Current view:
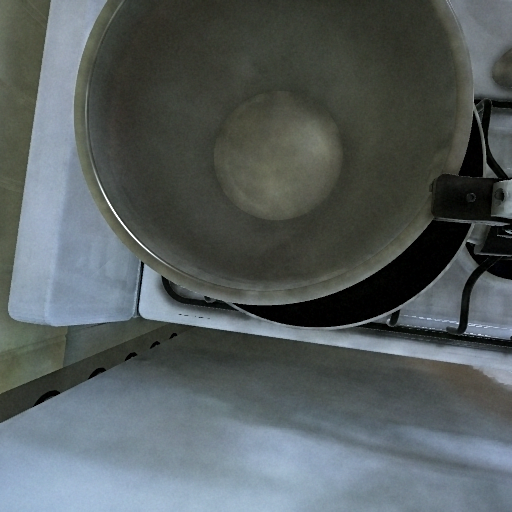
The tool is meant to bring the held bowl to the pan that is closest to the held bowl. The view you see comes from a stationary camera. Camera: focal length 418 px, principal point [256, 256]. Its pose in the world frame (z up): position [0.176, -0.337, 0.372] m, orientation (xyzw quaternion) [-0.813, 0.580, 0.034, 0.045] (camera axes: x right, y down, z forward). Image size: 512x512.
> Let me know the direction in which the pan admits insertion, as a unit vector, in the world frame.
[0.00, 0.00, -1.00]
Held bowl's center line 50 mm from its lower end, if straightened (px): [273, 136]
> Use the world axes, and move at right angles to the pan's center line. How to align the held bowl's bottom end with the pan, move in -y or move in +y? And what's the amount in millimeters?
-y, 30.8 mm
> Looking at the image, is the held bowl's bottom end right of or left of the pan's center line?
Left
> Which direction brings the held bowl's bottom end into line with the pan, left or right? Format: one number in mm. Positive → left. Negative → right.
-29.9
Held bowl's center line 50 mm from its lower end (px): [272, 138]
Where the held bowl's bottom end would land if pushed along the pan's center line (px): [277, 157]
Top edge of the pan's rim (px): [313, 8]
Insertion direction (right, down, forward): [0.11, 0.03, 0.99]
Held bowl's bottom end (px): [277, 156]
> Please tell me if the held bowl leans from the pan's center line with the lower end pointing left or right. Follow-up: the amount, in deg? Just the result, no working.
Right, 1°
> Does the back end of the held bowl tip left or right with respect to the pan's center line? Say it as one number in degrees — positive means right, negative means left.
-1
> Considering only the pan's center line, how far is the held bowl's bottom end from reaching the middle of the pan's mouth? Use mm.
Hard to tell when looking along the axis: probably 0 to 14 mm. A look from the side would help.
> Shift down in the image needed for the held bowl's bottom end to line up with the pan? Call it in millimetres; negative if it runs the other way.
7.7
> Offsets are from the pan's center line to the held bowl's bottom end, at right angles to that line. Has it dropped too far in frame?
No
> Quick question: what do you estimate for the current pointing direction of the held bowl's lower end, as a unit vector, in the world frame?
[0.03, 0.00, -1.00]
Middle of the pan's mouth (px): [314, 166]
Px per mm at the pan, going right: 1.2
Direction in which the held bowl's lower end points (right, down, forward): [0.12, 0.01, 0.99]
